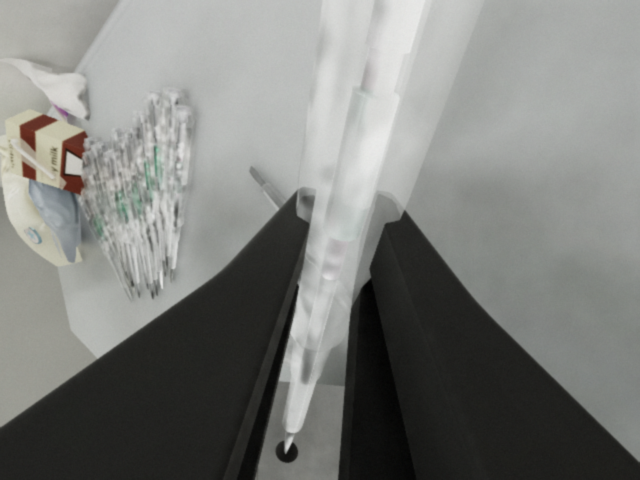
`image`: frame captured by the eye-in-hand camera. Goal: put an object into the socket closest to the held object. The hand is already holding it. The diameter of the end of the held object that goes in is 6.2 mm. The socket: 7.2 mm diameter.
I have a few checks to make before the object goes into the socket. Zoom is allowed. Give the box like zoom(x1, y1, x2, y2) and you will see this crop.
zoom(220, 360, 340, 480)
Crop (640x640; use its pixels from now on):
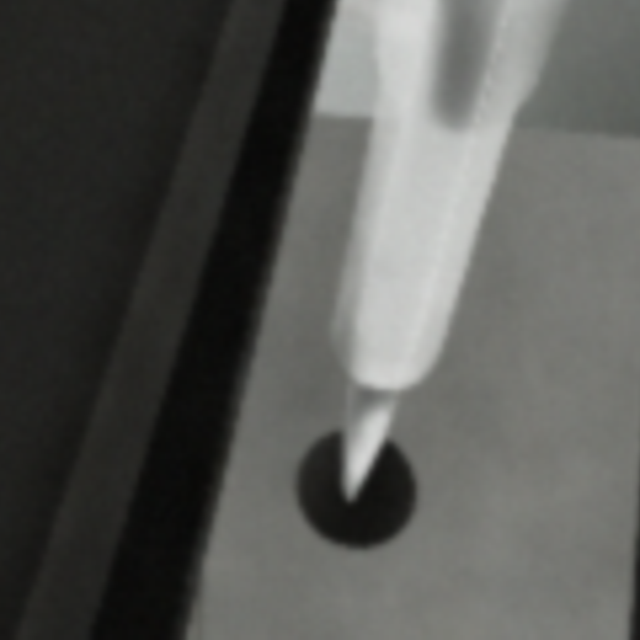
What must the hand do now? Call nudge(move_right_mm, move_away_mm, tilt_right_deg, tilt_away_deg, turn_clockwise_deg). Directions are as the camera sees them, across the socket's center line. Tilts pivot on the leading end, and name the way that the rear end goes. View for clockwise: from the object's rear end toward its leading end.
nudge(0.5, 0.1, 1, 11, 0)
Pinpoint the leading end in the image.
(354, 462)
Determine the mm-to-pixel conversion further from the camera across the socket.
16.2
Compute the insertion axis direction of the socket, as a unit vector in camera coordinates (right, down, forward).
[-0.22, 0.86, 0.46]
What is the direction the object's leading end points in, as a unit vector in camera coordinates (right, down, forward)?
[-0.16, 0.76, 0.62]
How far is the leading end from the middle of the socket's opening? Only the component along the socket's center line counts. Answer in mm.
2.3 mm
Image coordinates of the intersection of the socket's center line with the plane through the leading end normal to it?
(363, 463)
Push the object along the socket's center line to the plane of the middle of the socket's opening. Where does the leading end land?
(348, 486)
